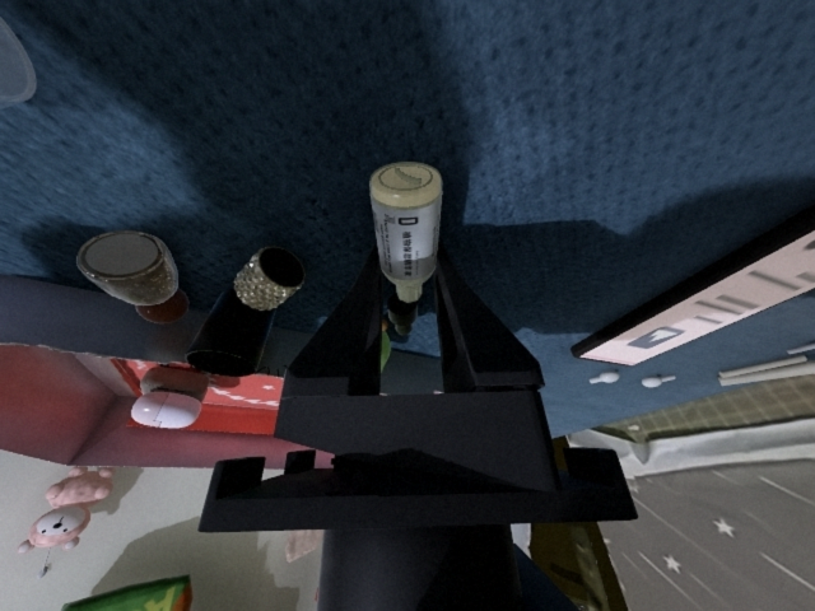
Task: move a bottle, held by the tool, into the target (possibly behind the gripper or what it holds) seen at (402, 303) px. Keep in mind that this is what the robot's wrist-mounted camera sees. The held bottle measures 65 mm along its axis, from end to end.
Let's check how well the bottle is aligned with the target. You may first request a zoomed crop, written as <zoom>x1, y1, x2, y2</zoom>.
<zoom>340, 200, 480, 340</zoom>
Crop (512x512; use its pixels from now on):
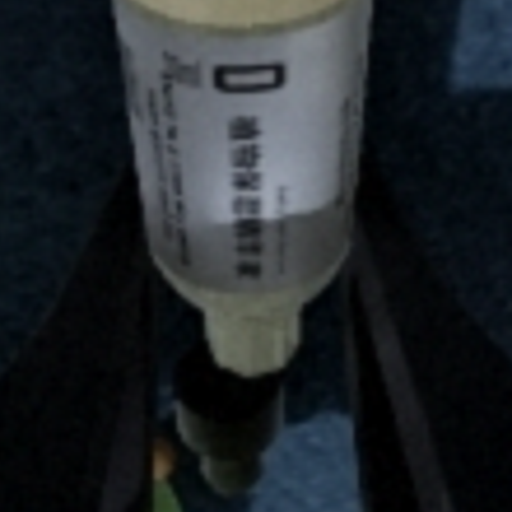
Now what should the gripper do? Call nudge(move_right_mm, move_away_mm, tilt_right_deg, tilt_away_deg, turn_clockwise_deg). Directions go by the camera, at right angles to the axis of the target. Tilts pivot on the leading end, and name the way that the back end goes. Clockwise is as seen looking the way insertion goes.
nudge(-4.4, 2.5, 0, 0, 0)
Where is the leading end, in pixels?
(252, 341)
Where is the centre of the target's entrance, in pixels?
(227, 377)
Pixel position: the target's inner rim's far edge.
(225, 341)
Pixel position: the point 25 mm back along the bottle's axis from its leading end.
(249, 216)
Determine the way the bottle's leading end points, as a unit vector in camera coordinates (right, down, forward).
[0.03, 0.63, 0.78]
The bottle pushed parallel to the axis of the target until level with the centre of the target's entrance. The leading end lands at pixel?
(254, 387)
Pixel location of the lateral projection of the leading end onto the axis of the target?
(223, 331)
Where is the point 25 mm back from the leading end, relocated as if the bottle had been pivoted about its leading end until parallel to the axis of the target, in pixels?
(248, 217)
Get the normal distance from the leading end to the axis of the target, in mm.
5.0
